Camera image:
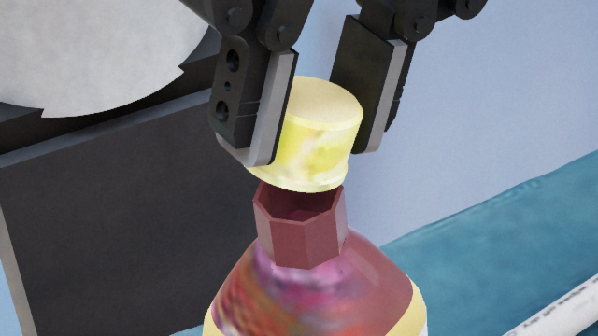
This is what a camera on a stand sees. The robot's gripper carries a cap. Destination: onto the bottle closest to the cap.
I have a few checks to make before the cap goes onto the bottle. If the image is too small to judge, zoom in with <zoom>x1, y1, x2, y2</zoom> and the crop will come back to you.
<zoom>190, 40, 410, 260</zoom>
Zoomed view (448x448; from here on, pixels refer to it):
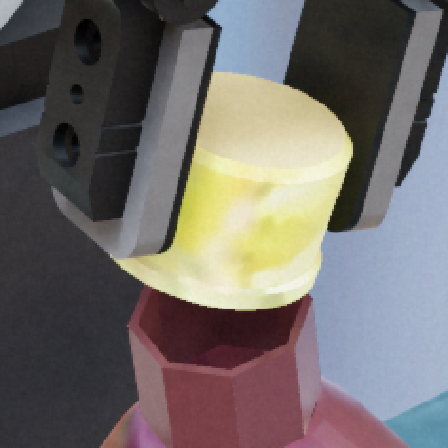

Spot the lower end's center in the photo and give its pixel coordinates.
[206, 251]

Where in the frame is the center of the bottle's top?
[219, 311]

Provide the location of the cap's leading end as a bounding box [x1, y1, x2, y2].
[97, 192, 314, 313]

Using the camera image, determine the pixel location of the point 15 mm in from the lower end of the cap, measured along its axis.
[233, 164]

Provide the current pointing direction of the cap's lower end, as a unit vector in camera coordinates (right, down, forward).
[-0.26, 0.84, 0.48]

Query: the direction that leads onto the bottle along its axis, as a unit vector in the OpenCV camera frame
[0.08, 0.73, 0.68]

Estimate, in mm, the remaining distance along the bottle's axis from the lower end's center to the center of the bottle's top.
12.5 mm

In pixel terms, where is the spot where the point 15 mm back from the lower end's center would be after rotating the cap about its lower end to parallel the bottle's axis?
[197, 174]

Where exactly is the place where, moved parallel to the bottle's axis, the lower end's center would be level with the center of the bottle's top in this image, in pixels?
[213, 312]

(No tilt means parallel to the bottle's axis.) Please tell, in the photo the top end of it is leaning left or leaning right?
right

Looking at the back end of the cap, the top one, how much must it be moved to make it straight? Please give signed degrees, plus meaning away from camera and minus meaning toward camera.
-12°

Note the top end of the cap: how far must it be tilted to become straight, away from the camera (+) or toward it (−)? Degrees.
-12°

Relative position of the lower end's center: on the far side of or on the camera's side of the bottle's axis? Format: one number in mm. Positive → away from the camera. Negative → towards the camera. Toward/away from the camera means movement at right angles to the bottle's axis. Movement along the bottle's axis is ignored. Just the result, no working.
-0.1

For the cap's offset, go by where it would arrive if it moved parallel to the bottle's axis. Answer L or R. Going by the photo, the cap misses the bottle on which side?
L

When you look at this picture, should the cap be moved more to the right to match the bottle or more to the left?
right
